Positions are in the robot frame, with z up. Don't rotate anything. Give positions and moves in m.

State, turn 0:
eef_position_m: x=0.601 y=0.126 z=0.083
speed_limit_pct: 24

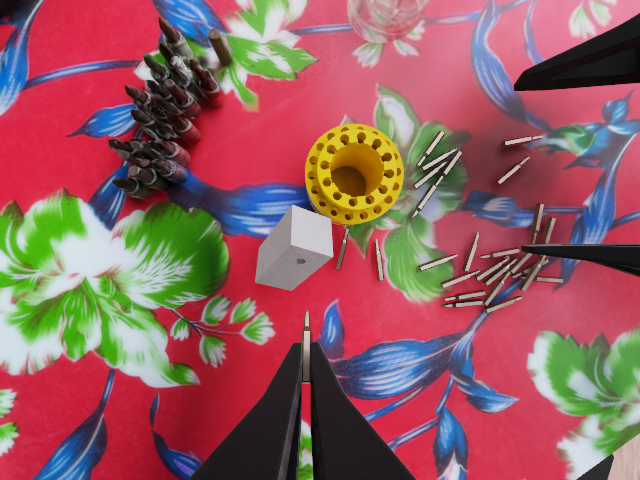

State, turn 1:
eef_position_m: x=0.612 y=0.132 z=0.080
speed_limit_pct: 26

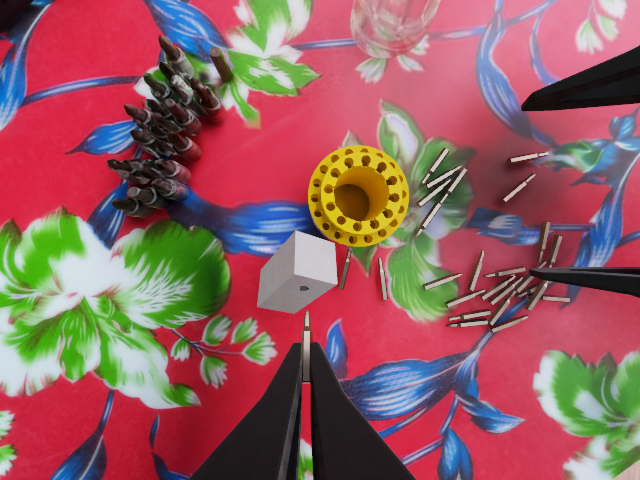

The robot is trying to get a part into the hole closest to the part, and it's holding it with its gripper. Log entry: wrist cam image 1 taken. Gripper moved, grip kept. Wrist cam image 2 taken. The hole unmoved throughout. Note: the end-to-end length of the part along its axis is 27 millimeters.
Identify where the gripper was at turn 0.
x=0.601 y=0.126 z=0.083
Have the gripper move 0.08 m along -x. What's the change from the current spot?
x=-0.080 y=0.000 z=0.000
